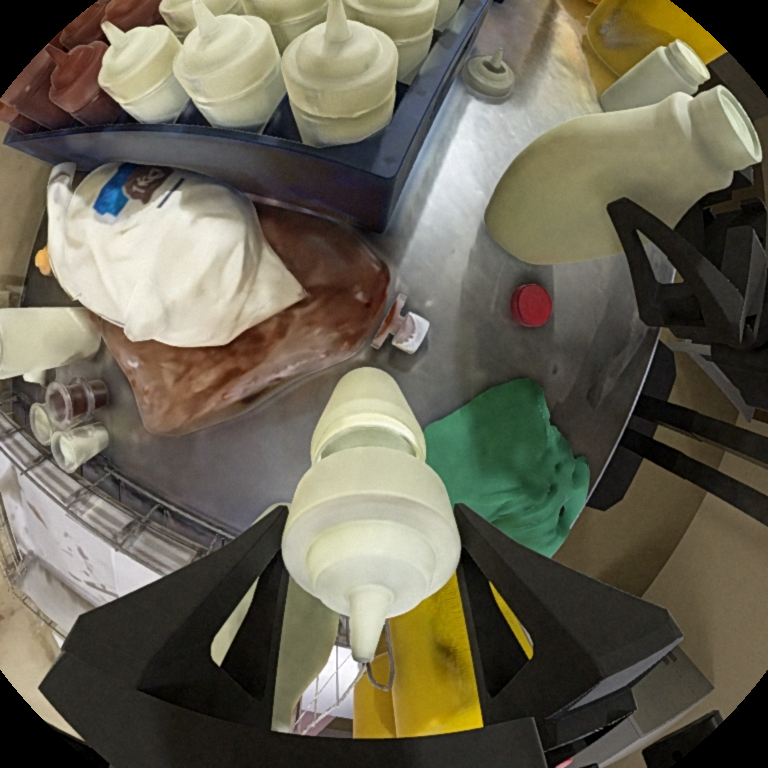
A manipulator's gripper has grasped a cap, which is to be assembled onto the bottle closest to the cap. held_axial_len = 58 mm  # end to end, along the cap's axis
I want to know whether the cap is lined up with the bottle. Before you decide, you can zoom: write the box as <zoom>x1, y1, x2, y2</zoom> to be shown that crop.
<zoom>170, 340, 540, 710</zoom>
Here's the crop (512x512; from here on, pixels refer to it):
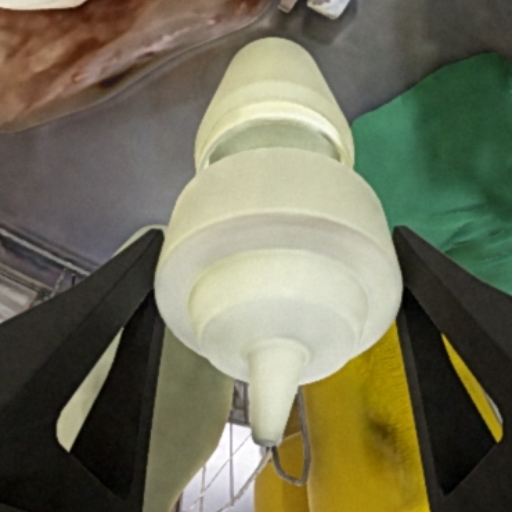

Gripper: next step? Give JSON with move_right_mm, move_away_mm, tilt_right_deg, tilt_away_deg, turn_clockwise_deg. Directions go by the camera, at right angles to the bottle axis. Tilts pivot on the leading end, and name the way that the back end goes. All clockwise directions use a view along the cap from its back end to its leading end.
{"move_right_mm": -0.5, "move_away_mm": -0.1, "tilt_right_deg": 2, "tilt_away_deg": -7, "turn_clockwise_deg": 0}

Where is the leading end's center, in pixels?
(278,240)

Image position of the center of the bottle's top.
(275,192)

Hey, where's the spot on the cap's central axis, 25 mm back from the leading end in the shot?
(278,314)

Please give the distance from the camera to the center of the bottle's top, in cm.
14.1 cm

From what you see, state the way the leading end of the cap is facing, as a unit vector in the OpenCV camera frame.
[-0.03, -0.30, 0.95]

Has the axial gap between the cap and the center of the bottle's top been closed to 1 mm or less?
No

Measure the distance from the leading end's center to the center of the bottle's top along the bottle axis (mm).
27.2

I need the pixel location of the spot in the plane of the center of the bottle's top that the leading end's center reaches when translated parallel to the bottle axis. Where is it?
(276,192)

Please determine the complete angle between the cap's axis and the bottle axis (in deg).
7.4
